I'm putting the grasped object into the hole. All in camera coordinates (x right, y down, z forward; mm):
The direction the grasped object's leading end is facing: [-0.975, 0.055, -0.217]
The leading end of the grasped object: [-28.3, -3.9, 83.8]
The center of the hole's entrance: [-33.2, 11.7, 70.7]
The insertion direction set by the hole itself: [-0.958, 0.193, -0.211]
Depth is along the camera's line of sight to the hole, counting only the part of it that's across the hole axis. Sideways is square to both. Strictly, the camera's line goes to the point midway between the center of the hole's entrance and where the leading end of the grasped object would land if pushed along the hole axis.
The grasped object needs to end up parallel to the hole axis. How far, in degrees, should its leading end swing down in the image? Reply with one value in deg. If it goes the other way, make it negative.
8

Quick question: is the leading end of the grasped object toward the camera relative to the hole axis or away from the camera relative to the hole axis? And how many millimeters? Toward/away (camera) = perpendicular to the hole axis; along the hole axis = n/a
Away, 12 mm

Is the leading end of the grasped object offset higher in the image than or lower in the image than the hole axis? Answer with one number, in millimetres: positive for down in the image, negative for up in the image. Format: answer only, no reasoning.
-14
